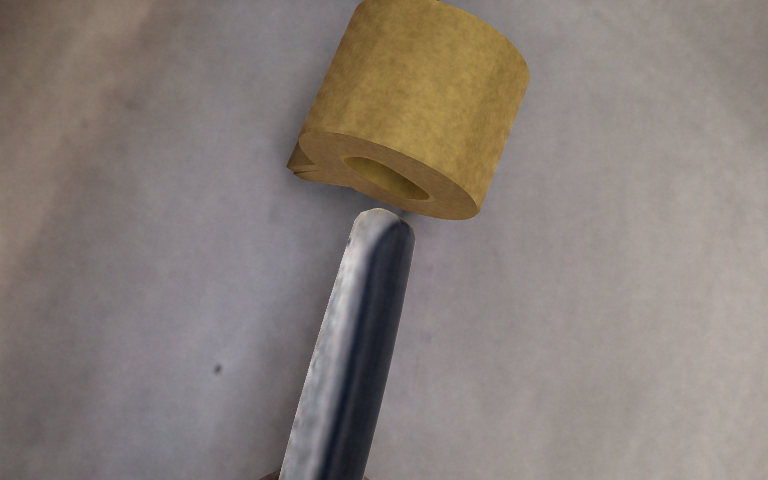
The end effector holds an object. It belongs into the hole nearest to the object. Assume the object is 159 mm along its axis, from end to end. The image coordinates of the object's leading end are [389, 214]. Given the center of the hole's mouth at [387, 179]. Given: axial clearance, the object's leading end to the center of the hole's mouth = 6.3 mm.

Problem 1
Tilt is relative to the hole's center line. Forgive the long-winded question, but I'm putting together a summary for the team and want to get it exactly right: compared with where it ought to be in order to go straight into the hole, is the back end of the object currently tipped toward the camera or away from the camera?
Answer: Toward
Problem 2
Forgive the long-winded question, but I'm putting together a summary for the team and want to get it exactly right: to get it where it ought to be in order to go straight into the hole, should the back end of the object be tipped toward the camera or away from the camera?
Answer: Away
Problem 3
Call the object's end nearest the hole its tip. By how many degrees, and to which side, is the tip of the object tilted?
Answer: 7° to the left
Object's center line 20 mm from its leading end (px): [363, 315]
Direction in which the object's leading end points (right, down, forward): [0.24, -0.91, 0.33]
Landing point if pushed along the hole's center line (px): [402, 185]
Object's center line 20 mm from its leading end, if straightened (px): [349, 312]
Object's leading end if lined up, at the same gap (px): [374, 208]
